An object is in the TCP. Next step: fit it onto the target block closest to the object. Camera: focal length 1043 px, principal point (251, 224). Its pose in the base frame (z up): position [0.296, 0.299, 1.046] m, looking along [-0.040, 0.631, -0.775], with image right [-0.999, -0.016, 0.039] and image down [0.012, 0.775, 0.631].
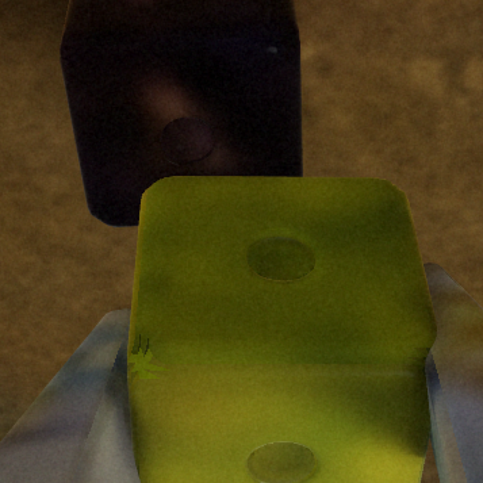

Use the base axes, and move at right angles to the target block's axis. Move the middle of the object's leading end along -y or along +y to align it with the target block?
-y

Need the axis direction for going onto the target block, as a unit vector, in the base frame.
[0.00, 0.00, -1.00]

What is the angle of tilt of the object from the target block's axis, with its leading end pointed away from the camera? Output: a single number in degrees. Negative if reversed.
0

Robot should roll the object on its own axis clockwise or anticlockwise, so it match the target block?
anticlockwise

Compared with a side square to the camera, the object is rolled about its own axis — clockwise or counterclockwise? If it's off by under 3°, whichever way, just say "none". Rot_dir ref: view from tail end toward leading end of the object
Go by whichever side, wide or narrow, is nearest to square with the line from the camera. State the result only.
clockwise

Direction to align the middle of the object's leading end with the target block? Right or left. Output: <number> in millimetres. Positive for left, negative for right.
12

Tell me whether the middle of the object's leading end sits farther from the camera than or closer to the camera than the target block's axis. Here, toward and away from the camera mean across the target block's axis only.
farther

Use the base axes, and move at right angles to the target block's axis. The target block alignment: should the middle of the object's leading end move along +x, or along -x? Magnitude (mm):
12 mm +x

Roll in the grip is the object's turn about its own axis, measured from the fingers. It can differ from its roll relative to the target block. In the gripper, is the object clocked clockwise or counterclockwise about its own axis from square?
clockwise

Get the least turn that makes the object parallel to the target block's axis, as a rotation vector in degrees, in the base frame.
[0, -1, 0]

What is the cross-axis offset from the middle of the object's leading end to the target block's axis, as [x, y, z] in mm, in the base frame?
[11.7, -7.8, 0.0]

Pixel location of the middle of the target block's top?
(188, 141)

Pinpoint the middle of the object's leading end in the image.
(269, 266)

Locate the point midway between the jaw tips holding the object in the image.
(279, 339)

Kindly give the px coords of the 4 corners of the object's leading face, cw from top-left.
(145, 168), (403, 170), (376, 349), (153, 349)

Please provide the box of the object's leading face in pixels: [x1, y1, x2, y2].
[145, 168, 403, 349]

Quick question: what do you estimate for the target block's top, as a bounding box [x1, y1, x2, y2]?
[59, 36, 300, 233]

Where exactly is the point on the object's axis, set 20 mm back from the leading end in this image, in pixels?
(275, 369)

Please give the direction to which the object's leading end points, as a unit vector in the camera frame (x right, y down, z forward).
[-0.03, -0.64, 0.77]

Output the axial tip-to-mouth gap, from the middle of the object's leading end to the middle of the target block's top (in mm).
20

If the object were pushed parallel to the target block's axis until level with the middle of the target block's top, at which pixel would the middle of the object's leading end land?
(263, 181)
